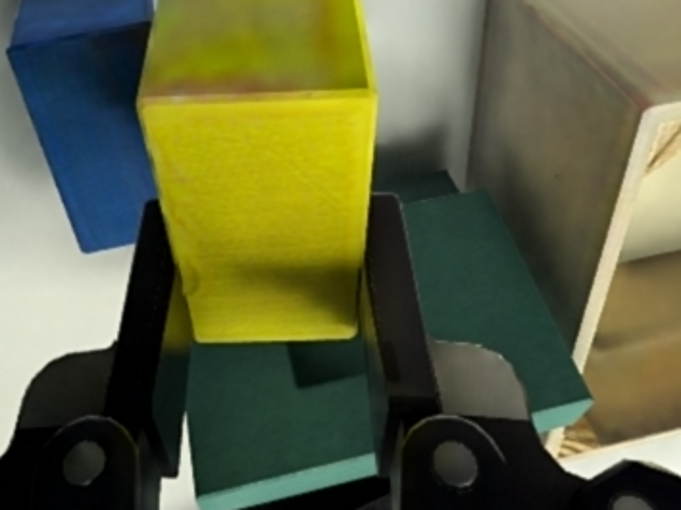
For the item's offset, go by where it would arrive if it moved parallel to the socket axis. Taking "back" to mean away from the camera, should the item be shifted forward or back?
back

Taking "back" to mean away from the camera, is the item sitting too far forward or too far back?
too far forward

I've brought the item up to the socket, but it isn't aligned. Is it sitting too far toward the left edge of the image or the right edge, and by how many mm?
The left edge, 15 mm

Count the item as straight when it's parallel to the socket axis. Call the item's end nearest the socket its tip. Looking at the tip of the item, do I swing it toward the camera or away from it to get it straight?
Away

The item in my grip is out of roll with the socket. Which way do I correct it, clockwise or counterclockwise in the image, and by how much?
Counterclockwise, by 11°.

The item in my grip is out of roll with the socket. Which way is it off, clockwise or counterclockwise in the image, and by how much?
Clockwise, by 11°.

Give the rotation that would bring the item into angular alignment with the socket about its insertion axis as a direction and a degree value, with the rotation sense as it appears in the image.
anticlockwise 11 deg
